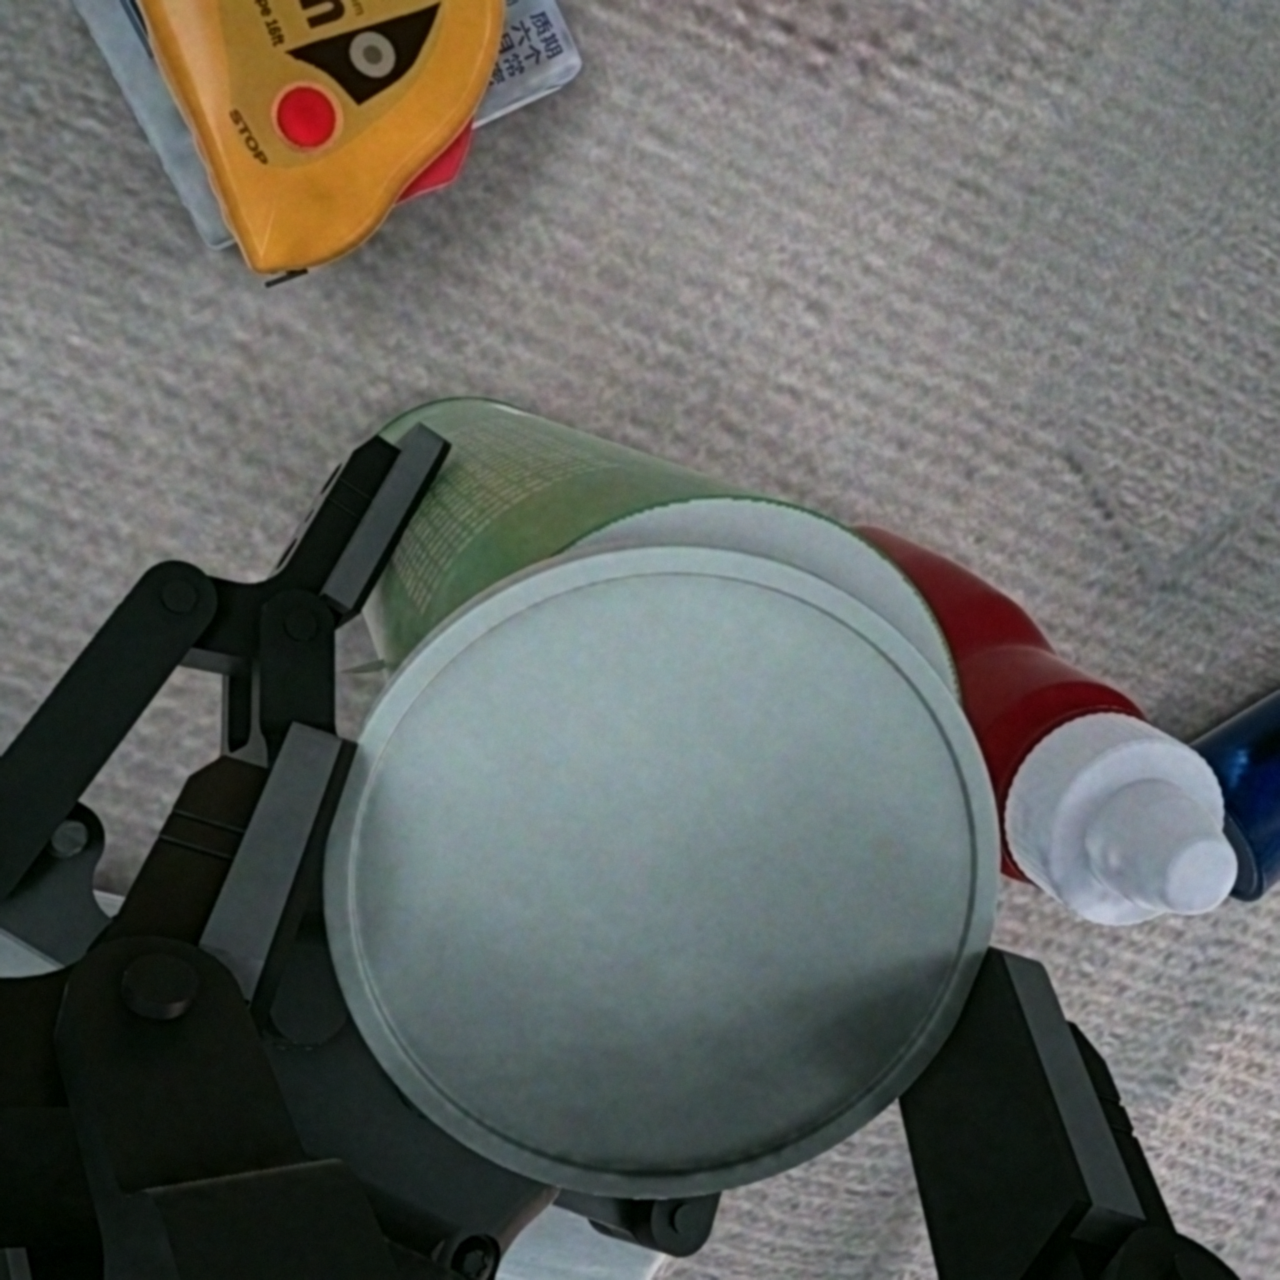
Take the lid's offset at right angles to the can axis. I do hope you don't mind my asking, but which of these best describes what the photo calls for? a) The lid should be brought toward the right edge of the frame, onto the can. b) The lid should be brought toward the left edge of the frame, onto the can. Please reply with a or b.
a
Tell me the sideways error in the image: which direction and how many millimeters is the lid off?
Left, 11.3 mm
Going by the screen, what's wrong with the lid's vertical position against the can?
It's low
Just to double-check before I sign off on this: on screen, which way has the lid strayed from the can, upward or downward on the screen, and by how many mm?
Downward, 3.4 mm
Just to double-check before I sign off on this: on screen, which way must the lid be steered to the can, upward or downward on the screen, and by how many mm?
Upward, 3.4 mm
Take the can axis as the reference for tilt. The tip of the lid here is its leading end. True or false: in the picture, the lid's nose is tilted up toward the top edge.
False
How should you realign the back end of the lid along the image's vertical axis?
Tilt it down
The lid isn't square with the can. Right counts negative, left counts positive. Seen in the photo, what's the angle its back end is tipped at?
10°
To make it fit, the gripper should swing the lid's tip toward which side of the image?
Left
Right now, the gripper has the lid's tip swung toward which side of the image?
Right
